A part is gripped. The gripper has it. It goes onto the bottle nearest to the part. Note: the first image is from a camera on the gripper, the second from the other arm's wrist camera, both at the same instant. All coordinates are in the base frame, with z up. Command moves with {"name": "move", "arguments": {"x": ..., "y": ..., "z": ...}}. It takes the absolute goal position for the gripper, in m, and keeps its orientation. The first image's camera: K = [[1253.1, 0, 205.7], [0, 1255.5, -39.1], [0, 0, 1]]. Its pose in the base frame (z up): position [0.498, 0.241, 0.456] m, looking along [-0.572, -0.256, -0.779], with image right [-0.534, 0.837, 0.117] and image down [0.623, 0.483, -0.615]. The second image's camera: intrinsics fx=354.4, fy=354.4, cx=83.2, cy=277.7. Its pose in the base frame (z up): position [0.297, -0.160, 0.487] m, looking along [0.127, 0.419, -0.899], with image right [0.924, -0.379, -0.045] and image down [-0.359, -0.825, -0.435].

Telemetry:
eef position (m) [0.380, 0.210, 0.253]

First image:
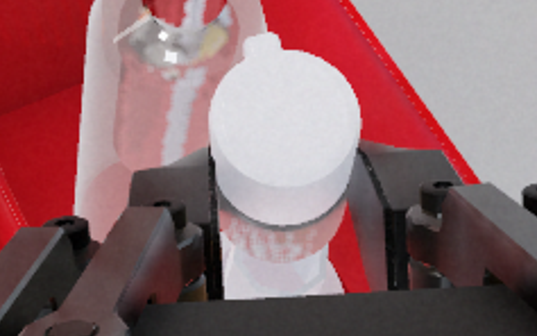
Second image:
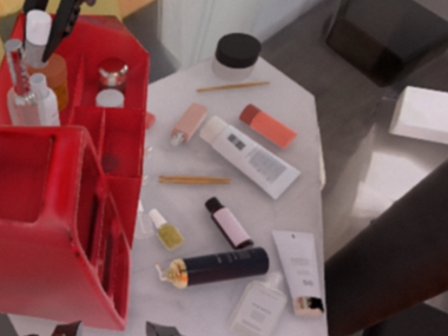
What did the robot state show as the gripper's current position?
[0.380, 0.210, 0.253]

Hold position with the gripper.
{"name": "move", "arguments": {"x": 0.380, "y": 0.210, "z": 0.253}}
